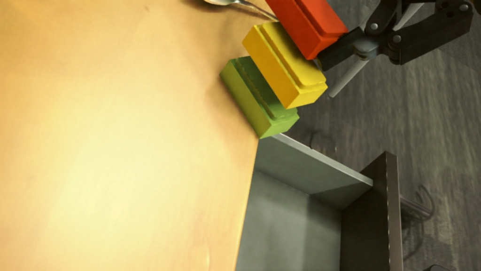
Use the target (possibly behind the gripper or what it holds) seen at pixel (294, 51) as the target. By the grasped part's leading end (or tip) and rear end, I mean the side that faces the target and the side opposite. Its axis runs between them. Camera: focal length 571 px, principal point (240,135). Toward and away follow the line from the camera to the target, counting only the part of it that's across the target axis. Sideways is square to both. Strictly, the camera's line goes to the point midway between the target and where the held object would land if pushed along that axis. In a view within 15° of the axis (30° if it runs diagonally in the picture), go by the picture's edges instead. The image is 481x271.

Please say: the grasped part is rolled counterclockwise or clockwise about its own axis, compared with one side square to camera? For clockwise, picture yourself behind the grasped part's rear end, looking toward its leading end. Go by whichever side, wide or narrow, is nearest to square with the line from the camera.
Clockwise

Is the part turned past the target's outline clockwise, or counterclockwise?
clockwise

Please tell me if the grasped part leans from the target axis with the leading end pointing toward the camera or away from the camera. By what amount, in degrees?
Toward, 2°

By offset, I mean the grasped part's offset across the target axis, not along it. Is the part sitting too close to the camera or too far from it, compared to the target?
Too far

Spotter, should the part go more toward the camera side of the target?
Yes

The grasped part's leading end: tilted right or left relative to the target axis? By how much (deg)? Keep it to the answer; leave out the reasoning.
Right, 3°

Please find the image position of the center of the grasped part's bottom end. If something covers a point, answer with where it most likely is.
(299,27)

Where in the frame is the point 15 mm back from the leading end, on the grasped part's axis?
(309,12)

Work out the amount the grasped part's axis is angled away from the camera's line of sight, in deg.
61°

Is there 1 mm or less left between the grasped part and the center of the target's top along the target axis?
No

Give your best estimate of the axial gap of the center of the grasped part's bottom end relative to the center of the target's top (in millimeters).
5.9 mm

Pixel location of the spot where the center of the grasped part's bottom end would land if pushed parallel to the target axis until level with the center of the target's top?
(294,33)

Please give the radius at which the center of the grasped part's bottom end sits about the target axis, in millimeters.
21.5 mm
